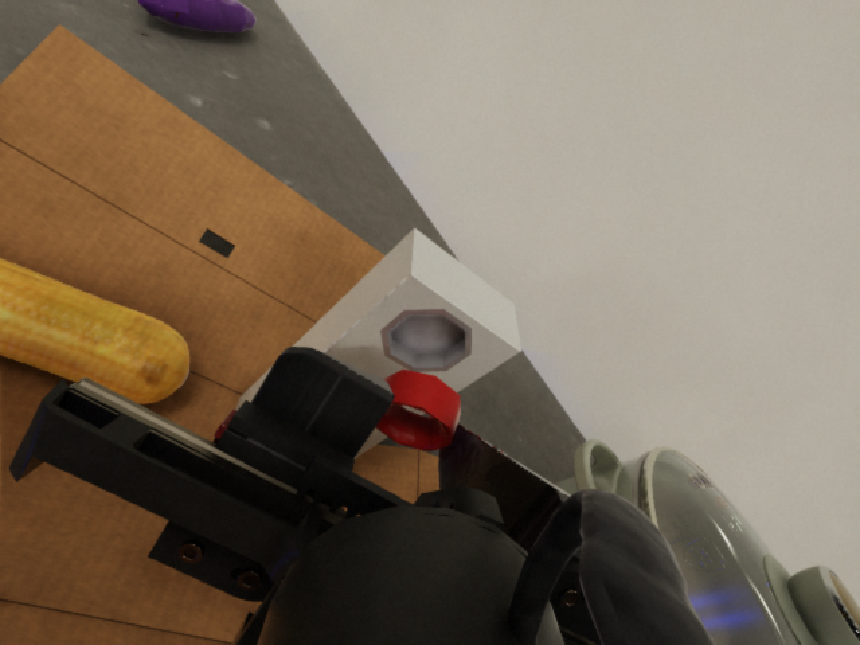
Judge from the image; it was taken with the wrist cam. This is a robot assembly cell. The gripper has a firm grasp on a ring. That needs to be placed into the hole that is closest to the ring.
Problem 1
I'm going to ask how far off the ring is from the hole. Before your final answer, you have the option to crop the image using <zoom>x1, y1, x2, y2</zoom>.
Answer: <zoom>320, 230, 530, 440</zoom>
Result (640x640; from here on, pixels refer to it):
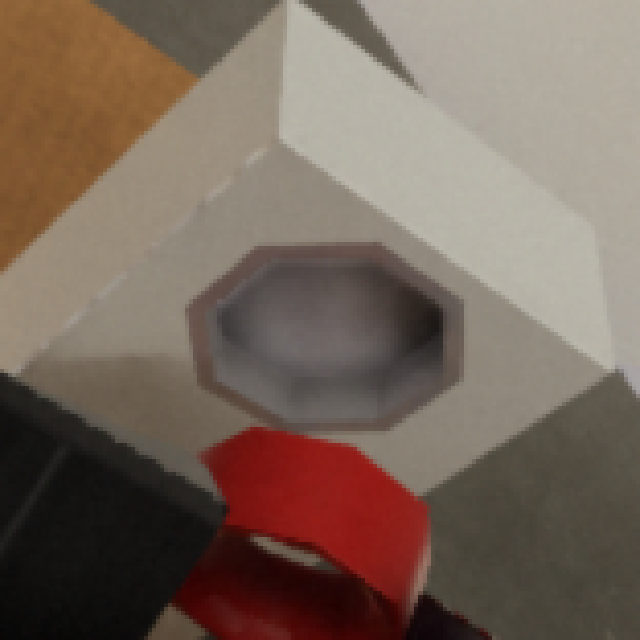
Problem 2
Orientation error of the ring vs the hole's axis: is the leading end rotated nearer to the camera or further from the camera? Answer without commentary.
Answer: Nearer
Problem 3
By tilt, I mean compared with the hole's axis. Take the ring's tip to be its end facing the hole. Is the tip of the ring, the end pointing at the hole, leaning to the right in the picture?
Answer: Yes
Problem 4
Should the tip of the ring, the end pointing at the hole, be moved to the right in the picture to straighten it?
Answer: No
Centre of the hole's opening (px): (326, 344)
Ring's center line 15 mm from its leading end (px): (276, 604)
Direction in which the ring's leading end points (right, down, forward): [0.29, -0.70, 0.65]
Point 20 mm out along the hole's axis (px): (322, 451)
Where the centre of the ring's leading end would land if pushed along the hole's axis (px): (318, 355)
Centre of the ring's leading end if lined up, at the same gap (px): (321, 497)
